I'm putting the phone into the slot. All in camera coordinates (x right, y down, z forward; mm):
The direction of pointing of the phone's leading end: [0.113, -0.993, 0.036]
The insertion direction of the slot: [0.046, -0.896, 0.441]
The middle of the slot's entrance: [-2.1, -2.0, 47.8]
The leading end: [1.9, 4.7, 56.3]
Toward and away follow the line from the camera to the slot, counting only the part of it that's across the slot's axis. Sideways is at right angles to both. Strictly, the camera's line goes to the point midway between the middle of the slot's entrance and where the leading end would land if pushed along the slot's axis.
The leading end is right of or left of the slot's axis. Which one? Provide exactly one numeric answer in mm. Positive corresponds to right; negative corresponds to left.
4.4
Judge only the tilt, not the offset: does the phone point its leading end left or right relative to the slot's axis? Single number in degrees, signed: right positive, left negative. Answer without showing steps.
4
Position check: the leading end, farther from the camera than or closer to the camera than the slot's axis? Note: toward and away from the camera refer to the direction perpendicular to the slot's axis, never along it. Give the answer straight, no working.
farther
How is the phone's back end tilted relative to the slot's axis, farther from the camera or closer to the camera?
farther
